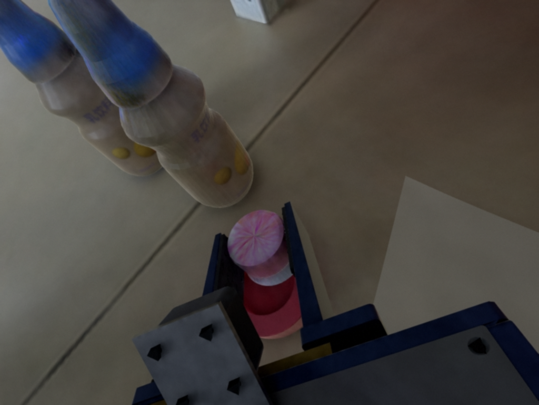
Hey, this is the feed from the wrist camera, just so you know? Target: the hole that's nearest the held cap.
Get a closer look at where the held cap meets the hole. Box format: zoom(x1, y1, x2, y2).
zoom(190, 180, 360, 350)
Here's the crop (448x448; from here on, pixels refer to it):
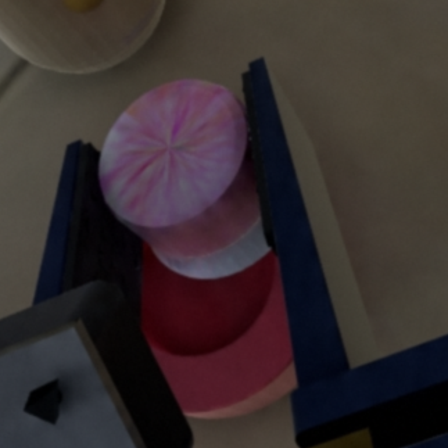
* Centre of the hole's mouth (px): [192, 267]
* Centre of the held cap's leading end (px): [217, 197]
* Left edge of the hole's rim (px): [114, 273]
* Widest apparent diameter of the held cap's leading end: 169 px
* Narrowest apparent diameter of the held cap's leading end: 139 px
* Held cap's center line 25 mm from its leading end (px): [170, 148]
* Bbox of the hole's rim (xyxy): [114, 185, 274, 356]
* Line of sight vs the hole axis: 23°
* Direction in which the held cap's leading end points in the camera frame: [0.41, 0.53, 0.75]
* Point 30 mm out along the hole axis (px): [147, 237]
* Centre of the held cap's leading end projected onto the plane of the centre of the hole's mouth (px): [238, 217]

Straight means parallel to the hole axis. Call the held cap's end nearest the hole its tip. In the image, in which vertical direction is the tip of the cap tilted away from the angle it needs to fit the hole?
Down

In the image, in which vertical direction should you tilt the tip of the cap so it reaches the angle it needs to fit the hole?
Up

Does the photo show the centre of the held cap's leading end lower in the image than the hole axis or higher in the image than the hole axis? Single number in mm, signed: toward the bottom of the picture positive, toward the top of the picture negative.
-12

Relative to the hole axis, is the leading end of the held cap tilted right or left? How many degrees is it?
Right, 6°

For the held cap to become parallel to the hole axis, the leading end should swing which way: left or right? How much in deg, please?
Left, 6°

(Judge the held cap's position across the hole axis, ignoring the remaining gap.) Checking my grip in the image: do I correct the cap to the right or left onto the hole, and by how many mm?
Left, 12 mm
